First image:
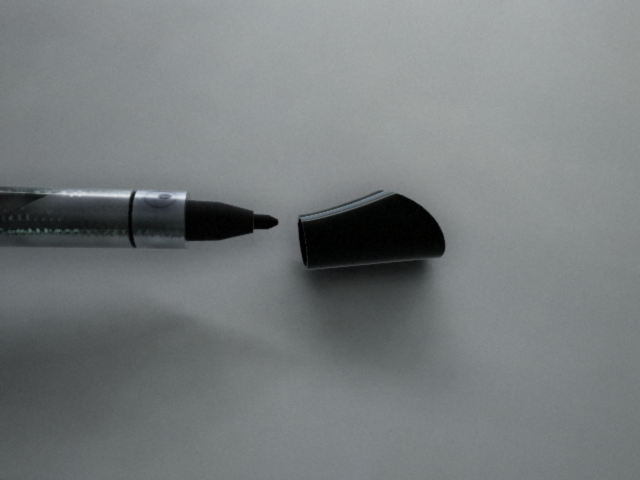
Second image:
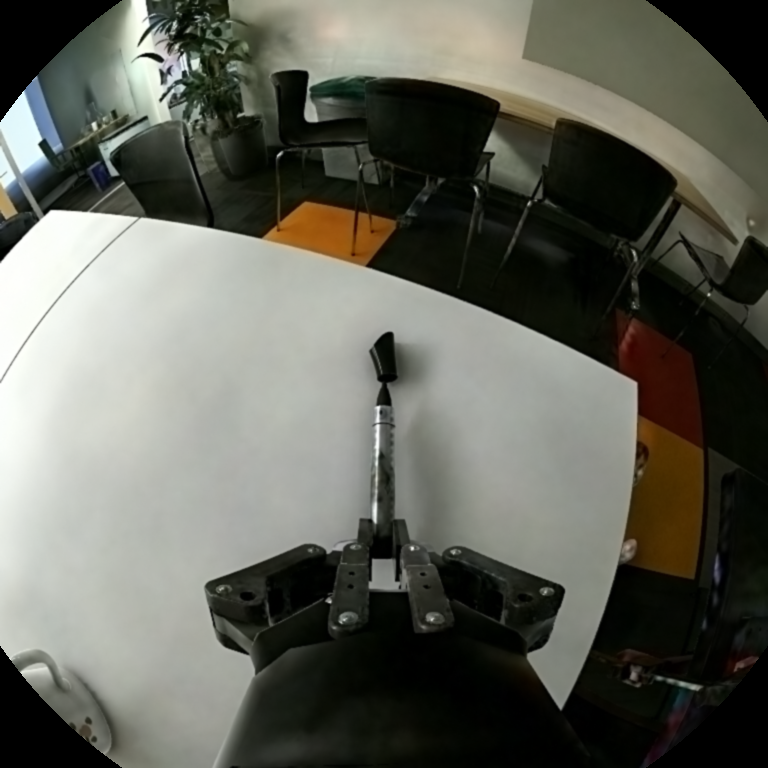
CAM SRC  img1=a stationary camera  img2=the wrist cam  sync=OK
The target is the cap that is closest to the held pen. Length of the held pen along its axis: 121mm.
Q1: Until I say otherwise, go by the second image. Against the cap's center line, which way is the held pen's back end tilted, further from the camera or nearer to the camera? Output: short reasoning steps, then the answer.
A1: If it were straight, the held pen would be seen about 62° from end-on
It's seen about 57° from end-on
Its back end leans 62 - 57 = 5° nearer to the camera, so its leading end points further from the camera
Answer: Nearer
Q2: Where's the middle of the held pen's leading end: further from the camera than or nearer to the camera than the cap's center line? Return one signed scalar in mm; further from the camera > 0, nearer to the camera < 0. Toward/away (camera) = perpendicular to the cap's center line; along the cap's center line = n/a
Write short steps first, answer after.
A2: The second image: leading end at (384, 381), cap at (387, 377)
The first image: leading end at (278, 222), cap at (302, 242)
Let g be the gap along the axis, d the offset away from the second image's camera, and s the offset to the right in the second image
s ≈ -2.7 mm
In the second image it looks 2.0 mm out along the axis: 0.88 g + 0.48 d = 2.0
In the first image it looks -6.3 mm across the axis (down is positive): 0.58 d + 0.82 s = -6.3
Solving: g = 6.1 mm, d = -7.0 mm
Answer: -7.0
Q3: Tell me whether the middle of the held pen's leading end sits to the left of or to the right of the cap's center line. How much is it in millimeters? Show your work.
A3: Leading end at (384, 381), cap at (387, 377)
Gap along the axis ≈ 6.2 mm
Pushed straight in, it lands at (383, 373)
Its miss has a component of 3.7 px to the left
Scale that way ≈ 1.36 px/mm
Offset = 3.7 / 1.36 = 2.7 mm
Answer: Left, 2.7 mm
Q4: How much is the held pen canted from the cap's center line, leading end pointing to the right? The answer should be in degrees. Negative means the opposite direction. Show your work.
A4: Leading end at (384, 381)
50 mm back along its center line: (383, 446)
If it were straight, that would be at (392, 448)
The difference has a component of 9.0 px to the left
At about 1.55 px/mm, that's 9.0 / 1.55 = 5.8 mm
Its back end leans asin(5.8 / 50) = 7° that way, so its leading end points to the right
Answer: +7
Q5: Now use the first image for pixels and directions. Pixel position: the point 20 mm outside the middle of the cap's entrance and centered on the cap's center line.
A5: (231, 252)
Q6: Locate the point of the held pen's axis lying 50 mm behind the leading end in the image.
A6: (81, 218)
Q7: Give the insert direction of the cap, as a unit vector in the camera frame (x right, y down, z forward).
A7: [0.98, -0.13, 0.15]
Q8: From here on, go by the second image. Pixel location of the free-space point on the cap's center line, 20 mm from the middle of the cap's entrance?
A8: (390, 402)
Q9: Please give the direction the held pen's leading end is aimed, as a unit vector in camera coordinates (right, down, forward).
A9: [0.01, -0.85, 0.53]
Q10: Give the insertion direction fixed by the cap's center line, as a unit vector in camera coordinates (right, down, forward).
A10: [-0.11, -0.88, 0.46]
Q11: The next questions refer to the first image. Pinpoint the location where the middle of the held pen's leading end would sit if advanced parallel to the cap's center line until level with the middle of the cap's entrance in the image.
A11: (301, 219)
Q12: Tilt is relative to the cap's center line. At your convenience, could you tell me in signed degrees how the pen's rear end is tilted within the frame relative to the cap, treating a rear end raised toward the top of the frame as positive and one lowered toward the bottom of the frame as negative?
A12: +8°
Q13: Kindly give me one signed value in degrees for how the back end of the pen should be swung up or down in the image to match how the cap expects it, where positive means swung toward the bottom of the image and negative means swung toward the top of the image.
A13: +8°
